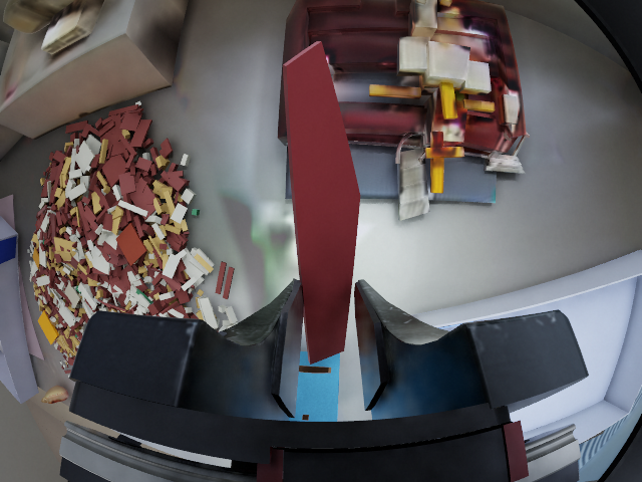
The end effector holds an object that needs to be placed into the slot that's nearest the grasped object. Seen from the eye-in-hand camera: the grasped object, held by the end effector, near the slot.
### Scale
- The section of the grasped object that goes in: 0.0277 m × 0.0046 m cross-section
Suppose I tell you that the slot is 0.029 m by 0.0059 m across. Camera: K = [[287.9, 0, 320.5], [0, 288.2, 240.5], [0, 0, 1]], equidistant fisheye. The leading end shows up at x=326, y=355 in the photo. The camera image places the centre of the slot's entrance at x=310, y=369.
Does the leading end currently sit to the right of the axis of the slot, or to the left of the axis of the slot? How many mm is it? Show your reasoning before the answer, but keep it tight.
Leading end at x=326, y=355, slot at x=310, y=369
Gap along the axis ≈ 27.7 mm
Pushed straight in, it lands at x=326, y=374
Its miss has a component of 15.3 px right
Scale that way ≈ 1.23 px/mm
Offset = 15.3 / 1.23 = 12.4 mm
Final answer: 12.4 mm right
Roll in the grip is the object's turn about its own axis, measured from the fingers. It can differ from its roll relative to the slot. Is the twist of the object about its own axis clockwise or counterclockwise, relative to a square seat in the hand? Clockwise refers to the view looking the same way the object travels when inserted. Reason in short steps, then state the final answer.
Across its leading end, its midline runs from x=309, y=362 to x=343, y=349
Square in the fingers, that would run from x=307, y=355 to x=345, y=355
So it's rolled about 24° counterclockwise
Final answer: Counterclockwise
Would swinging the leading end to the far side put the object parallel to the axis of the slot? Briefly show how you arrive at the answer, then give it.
Leading end at x=326, y=355
50 mm back along its center line: x=326, y=319
If it were straight, that would be at x=326, y=311
The difference has a component of 7.6 px to the near side
At about 1.23 px/mm, that's 7.6 / 1.23 = 6.2 mm
Its tail end leans asin(6.2 / 50) = 7° that way, so its leading end points to the far side
Final answer: No
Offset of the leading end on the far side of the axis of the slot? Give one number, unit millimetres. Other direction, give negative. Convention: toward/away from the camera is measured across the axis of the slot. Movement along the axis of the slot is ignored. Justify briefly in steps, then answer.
Leading end at x=326, y=355, slot at x=310, y=369
Gap along the axis ≈ 27.7 mm
Pushed straight in, it lands at x=326, y=374
Its miss has a component of 5.0 px to the near side
Scale that way ≈ 1.03 px/mm
Offset = 5.0 / 1.03 = 4.9 mm
Final answer: -4.9
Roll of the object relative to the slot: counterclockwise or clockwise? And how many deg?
28 deg counterclockwise
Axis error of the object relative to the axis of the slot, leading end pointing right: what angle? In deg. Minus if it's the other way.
1
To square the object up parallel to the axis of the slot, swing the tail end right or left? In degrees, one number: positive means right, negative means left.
1
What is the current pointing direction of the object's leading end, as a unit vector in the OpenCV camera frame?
[0.02, 0.76, 0.65]
